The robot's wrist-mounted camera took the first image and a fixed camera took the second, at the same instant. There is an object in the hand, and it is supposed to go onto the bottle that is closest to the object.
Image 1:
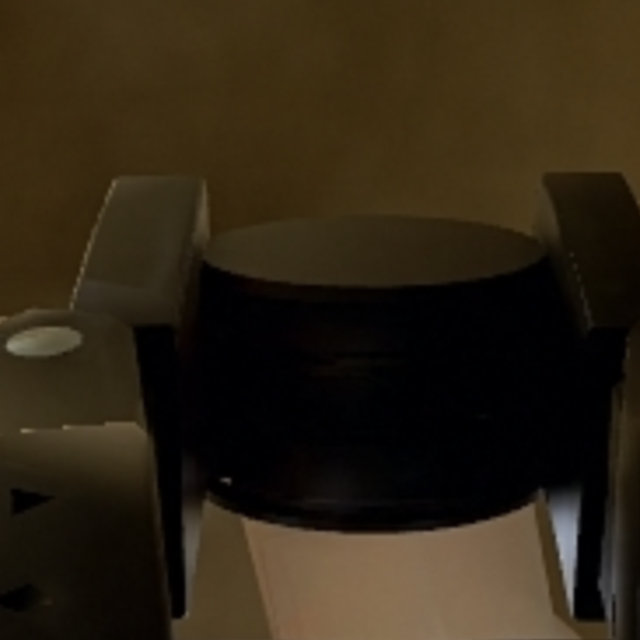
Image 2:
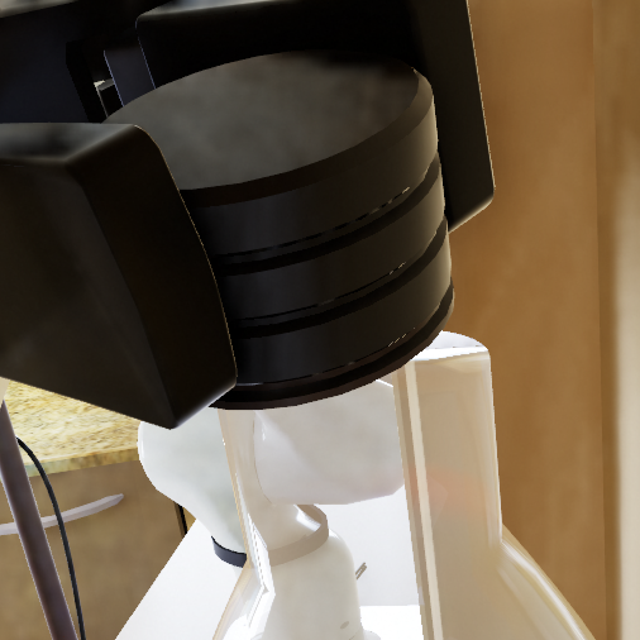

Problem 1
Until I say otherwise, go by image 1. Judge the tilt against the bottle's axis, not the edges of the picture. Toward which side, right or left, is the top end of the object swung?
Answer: right
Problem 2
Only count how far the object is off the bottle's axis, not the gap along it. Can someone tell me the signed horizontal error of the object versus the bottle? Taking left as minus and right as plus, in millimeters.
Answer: -0.7 mm
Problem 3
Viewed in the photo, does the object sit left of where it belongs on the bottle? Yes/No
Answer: Yes
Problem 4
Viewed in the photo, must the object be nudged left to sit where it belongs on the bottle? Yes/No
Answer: No
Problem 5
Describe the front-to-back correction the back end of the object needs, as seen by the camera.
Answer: Leaning toward the camera
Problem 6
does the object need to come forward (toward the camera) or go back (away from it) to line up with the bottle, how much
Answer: back, 6.7 mm
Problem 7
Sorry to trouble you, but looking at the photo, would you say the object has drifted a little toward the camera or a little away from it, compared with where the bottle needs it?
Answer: toward
